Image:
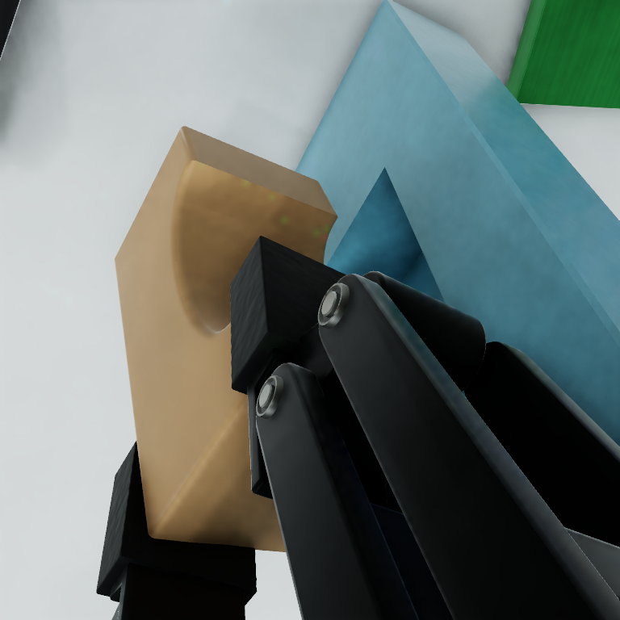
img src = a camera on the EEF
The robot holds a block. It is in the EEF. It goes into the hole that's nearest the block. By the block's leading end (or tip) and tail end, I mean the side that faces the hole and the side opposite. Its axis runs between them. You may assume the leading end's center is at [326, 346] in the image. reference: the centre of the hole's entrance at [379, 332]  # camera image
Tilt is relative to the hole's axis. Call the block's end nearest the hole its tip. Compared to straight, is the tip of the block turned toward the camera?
No

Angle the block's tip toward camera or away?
toward

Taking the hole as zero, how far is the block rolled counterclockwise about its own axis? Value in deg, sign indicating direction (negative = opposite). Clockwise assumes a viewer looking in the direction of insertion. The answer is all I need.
+2

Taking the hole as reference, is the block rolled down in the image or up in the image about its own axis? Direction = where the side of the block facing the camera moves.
Up

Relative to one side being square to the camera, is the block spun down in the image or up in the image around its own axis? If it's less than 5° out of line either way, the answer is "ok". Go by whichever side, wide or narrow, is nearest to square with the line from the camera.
Down

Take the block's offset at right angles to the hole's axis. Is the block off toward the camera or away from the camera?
away from the camera

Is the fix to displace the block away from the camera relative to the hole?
No
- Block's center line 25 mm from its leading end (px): [188, 309]
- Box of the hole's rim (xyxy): [312, 166, 492, 545]
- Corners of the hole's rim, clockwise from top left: [384, 166], [492, 408], [372, 545], [312, 288]
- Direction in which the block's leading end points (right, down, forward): [0.82, 0.24, 0.52]
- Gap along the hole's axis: 6.9 mm
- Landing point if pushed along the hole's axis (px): [362, 356]
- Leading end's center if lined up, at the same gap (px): [342, 322]
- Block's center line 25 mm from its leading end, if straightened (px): [180, 306]
